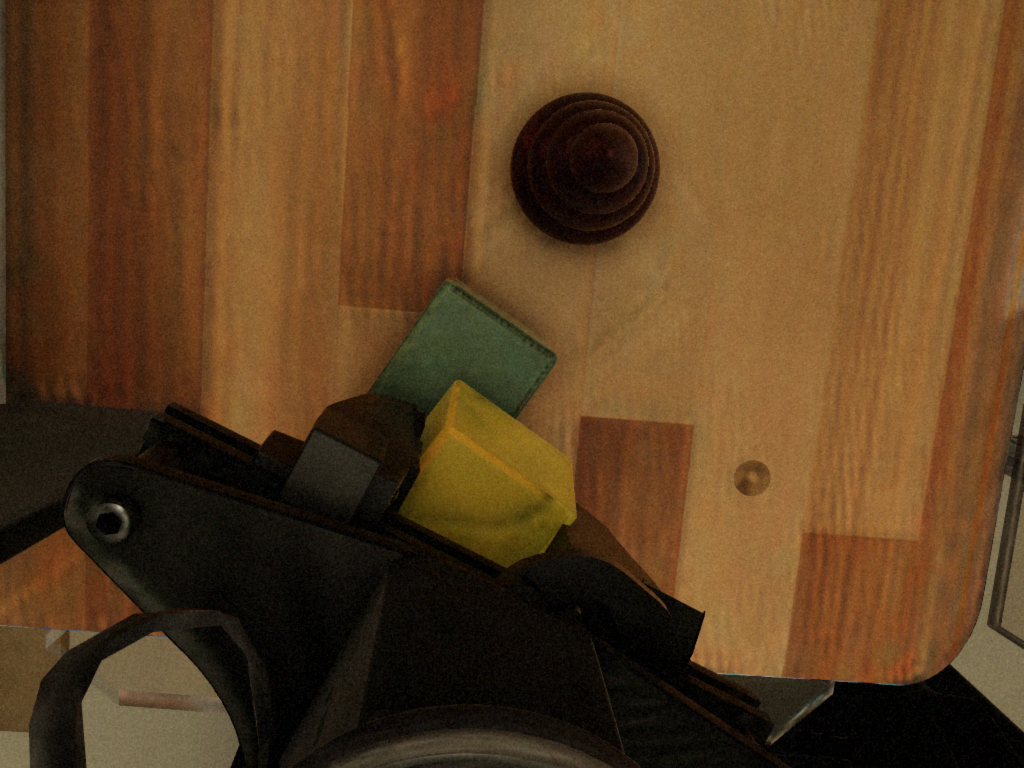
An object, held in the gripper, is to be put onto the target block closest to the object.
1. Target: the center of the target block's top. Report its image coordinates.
[421, 436]
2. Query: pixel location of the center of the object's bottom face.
[472, 472]
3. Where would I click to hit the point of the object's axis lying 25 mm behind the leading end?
[466, 526]
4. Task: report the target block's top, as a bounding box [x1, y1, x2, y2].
[284, 278, 560, 586]
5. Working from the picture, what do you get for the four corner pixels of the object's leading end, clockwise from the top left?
[457, 376], [573, 459], [486, 562], [373, 485]
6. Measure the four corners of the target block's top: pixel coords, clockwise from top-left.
[445, 278], [560, 358], [397, 586], [284, 513]
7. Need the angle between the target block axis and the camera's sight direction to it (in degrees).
13°
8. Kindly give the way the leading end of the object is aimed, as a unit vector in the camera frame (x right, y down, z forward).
[0.00, -0.29, 0.96]
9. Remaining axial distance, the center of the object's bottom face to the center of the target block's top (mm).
Can't tell exactly when looking along the axis: about 3 to 24 mm. A look from the side would settle it.
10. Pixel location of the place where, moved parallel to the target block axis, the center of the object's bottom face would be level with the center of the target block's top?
[473, 458]
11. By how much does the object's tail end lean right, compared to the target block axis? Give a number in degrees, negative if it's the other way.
-2
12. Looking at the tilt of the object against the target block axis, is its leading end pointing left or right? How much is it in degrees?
Right, 2°
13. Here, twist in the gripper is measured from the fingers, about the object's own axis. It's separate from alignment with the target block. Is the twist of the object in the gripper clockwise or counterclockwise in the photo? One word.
clockwise
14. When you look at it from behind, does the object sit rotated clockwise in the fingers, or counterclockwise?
clockwise
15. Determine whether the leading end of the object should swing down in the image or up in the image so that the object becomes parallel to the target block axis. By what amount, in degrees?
Down, 8°
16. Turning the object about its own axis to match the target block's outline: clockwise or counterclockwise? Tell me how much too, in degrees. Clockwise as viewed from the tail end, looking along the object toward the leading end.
Counterclockwise, 2°
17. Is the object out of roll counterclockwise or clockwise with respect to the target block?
Clockwise
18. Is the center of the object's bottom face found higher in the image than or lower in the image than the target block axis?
Lower
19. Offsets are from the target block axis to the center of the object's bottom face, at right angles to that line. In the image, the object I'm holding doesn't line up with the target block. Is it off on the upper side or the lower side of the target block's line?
lower
